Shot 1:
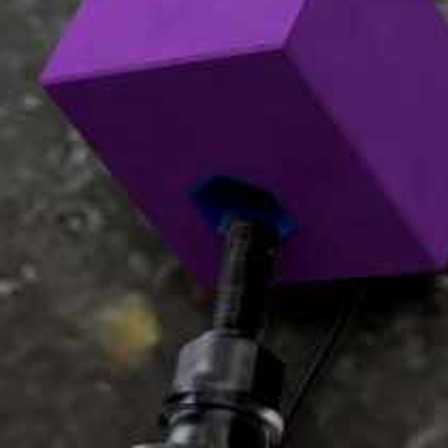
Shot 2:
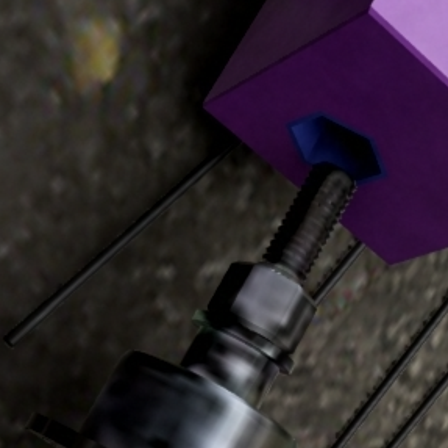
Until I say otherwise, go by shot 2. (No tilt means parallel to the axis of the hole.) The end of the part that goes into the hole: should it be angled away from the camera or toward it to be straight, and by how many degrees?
Away from the camera, 15°

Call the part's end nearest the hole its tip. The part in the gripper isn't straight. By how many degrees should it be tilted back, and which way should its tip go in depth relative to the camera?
15°, tip away from the camera

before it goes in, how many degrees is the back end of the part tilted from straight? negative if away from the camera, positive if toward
-15°

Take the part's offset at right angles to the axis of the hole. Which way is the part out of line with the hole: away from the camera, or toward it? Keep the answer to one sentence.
It is out of line away from the camera.

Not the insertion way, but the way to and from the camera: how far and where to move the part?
1.9 mm closer to the camera

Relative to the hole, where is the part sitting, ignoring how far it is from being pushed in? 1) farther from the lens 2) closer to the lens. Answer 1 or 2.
1

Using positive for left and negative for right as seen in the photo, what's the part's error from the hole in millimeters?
-1.7 mm

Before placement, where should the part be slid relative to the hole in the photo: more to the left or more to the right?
It should be slid more to the left.

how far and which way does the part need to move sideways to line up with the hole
1.7 mm left
